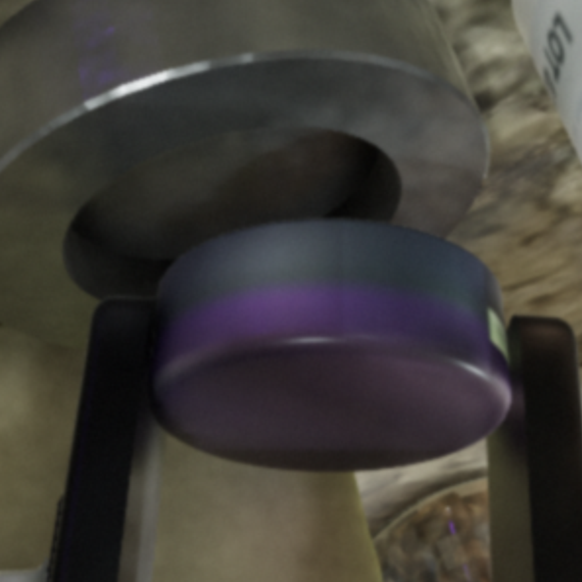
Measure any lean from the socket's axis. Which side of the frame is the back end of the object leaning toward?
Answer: Left

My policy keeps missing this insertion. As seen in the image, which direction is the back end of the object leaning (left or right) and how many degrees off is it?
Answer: Left, 15.2 degrees

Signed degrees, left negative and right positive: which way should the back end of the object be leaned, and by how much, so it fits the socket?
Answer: +15.2°

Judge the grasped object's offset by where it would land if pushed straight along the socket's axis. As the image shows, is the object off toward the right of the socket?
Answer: Yes

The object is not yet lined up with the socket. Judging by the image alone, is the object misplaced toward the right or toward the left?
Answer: Toward the right

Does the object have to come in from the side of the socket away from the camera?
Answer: Yes

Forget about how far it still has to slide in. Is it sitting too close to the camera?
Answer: No

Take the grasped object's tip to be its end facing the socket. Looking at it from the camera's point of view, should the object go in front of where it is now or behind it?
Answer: front

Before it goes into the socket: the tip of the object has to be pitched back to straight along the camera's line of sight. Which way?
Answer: Toward the lens

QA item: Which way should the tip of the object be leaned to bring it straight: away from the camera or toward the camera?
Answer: The tip should be leaned 1.9° toward the camera.

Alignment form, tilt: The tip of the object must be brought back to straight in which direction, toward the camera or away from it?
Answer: The tip must be brought back 1.9° toward the camera.
